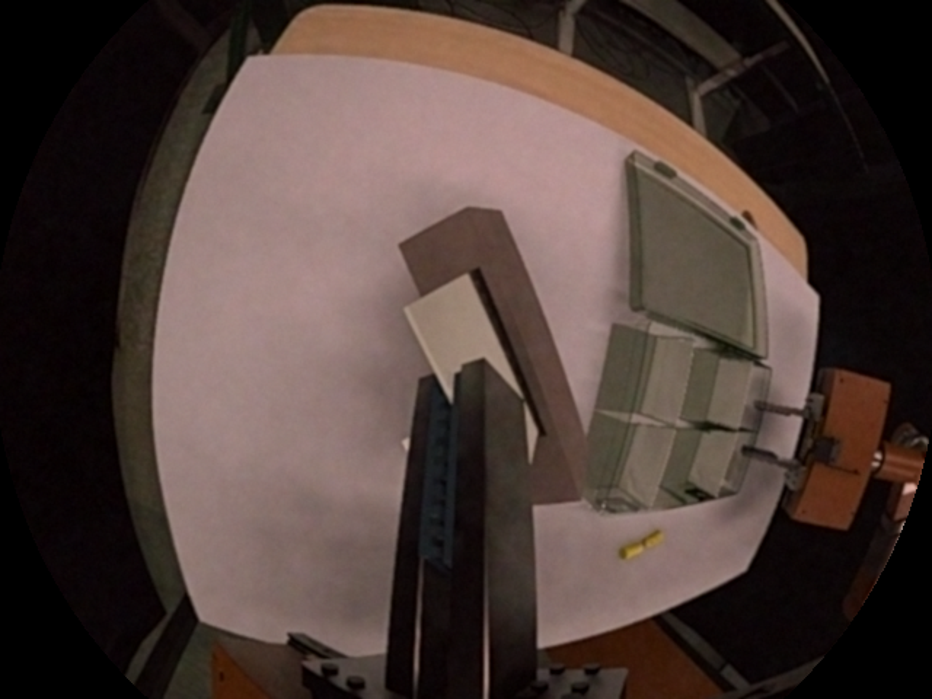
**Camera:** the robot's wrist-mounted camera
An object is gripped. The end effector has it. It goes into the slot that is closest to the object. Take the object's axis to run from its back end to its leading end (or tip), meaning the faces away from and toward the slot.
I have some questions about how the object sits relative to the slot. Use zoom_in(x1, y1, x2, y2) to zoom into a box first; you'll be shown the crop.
zoom_in(370, 220, 660, 510)
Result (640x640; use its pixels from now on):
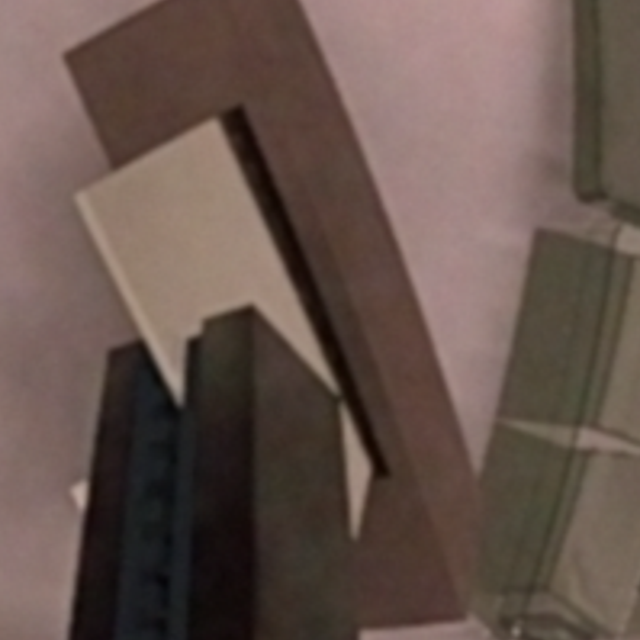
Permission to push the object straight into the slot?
Not yet. Tilt the object's back end 5 degrees left, pivoting on its leading end. Shift the object 1.5 mm right. Then guide it straight in.
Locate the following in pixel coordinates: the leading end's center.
(298, 309)
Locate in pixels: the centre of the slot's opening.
(313, 307)
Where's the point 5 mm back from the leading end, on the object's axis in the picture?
(291, 324)
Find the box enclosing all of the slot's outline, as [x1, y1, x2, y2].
[218, 102, 392, 481]
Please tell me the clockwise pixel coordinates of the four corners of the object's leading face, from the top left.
(209, 120), (215, 117), (370, 467), (364, 469)
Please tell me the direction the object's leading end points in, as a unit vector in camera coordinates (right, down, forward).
[0.30, -0.40, 0.87]
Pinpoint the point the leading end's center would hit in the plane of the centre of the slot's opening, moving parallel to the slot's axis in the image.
(304, 300)
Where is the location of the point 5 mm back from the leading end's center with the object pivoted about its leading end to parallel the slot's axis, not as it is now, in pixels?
(289, 322)
